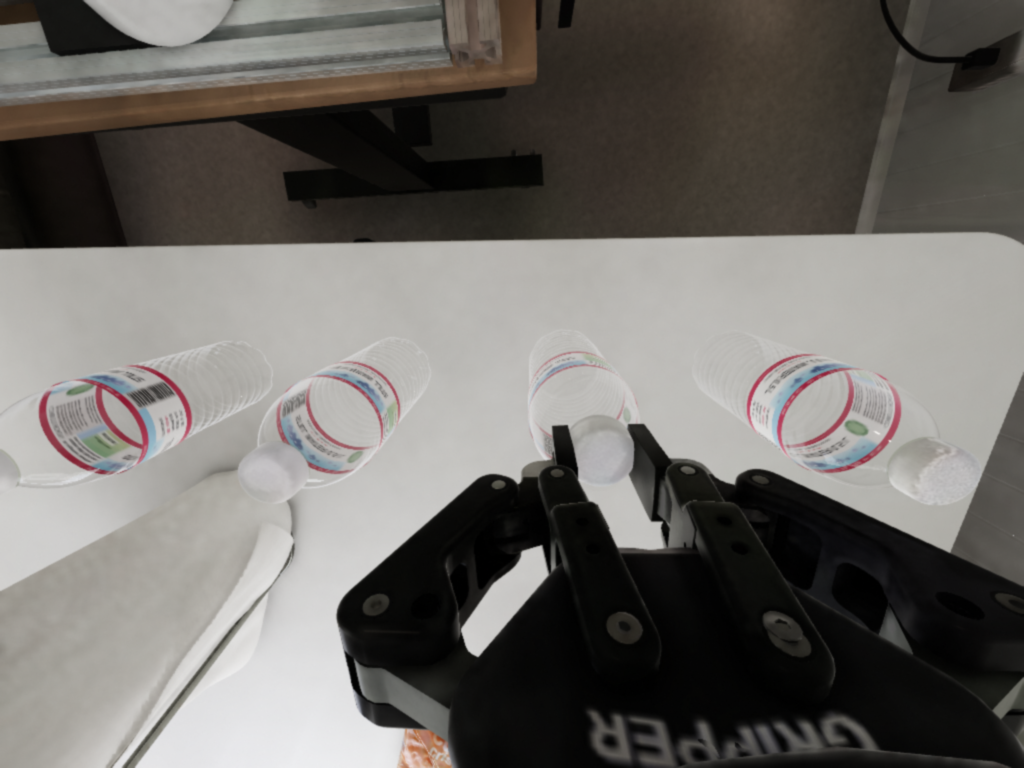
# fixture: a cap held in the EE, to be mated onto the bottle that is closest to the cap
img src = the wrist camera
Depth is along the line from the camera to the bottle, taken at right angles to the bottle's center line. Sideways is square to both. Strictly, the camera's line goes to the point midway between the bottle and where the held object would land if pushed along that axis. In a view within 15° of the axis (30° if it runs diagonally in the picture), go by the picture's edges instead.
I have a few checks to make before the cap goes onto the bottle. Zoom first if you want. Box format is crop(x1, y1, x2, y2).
crop(500, 350, 680, 530)
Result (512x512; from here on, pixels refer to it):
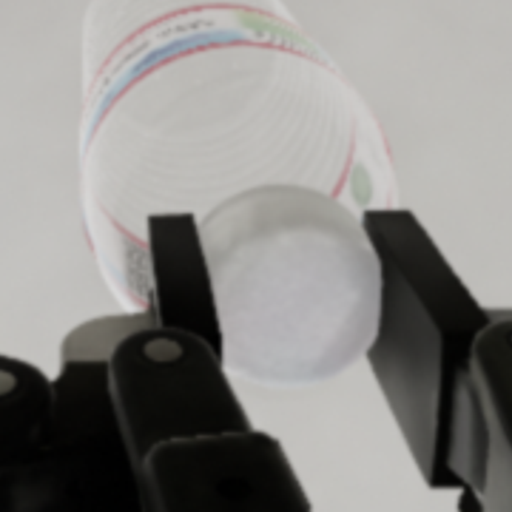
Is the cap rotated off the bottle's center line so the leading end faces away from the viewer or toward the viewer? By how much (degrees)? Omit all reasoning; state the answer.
Away, 1.6°
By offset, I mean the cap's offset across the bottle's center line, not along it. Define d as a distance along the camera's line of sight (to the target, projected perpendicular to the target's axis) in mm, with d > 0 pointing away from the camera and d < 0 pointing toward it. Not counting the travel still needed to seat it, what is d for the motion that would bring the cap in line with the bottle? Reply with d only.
13.0
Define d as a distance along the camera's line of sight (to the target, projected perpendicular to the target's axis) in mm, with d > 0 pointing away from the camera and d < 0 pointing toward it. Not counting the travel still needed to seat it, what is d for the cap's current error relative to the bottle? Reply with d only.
-13.0
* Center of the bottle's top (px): x=285, y=340
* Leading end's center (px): x=276, y=270
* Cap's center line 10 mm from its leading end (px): x=288, y=300
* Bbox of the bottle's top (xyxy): [213, 276, 358, 402]
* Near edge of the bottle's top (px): x=263, y=279
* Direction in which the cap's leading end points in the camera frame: [0.06, -0.28, 0.96]
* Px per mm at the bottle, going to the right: 6.5
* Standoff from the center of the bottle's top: 1.7 mm
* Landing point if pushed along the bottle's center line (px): x=275, y=265
